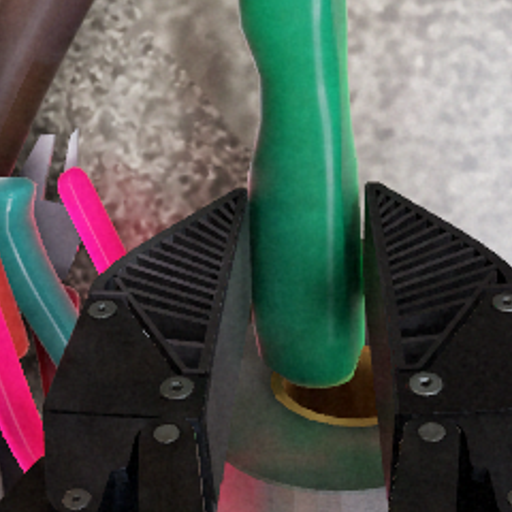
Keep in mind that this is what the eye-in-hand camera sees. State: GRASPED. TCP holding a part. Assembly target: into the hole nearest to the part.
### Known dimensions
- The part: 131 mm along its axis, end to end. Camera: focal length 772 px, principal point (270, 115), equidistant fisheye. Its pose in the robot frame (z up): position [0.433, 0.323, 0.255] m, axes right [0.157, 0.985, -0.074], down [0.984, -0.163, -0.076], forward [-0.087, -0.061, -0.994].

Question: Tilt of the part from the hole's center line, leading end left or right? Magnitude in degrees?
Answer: right, 1 degree

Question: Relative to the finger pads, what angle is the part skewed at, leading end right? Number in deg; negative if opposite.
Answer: 2

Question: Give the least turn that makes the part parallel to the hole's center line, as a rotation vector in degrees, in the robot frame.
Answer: [0, 6, -1]

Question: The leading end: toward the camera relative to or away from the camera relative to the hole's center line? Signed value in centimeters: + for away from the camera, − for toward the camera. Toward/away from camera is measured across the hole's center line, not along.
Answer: 0.0

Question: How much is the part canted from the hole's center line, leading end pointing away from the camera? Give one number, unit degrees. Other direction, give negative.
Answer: -6

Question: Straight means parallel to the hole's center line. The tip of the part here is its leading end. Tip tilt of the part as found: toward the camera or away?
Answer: As found, the tip is tilted 6° toward the camera.

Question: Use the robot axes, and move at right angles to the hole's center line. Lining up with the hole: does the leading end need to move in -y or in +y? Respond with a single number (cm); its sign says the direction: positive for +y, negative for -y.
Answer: 0.6

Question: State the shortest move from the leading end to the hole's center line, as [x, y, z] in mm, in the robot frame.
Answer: [0.9, 6.5, 0.2]

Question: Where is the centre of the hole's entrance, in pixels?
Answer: (345, 382)

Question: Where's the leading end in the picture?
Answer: (317, 375)

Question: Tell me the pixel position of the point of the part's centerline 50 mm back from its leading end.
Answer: (305, 174)

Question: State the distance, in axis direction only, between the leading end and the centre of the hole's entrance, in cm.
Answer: 0.2 cm

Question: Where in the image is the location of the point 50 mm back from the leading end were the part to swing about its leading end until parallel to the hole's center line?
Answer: (308, 182)

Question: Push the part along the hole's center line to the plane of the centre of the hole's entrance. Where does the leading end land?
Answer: (317, 382)
